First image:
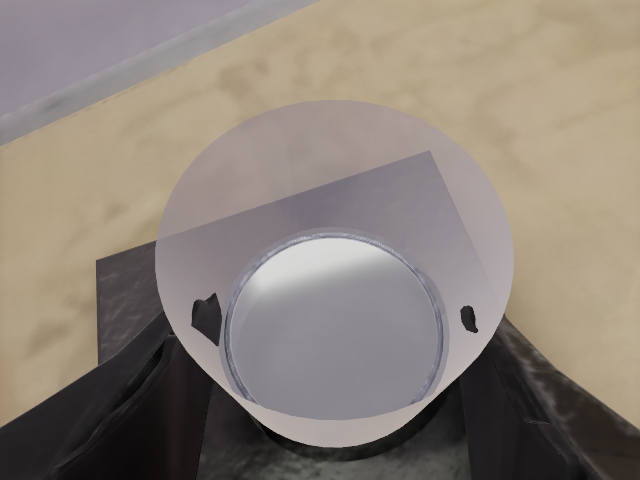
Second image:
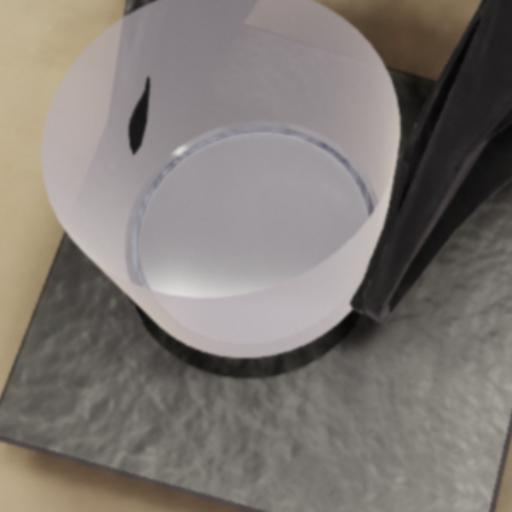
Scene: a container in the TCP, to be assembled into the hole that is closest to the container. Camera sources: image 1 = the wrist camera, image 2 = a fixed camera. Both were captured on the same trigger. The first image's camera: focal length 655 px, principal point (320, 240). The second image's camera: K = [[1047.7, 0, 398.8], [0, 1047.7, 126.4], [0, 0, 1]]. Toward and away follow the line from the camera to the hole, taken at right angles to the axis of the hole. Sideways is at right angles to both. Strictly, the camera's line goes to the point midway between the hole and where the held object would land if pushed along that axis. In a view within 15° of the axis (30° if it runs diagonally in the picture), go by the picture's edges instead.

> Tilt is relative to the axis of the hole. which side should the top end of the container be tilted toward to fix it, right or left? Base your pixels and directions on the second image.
right

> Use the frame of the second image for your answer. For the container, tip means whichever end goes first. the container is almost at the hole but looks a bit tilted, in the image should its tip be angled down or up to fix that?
its tip should be angled up.

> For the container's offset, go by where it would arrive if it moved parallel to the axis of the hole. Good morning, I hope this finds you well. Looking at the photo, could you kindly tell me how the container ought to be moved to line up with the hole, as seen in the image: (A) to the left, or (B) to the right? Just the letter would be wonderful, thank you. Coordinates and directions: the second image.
A
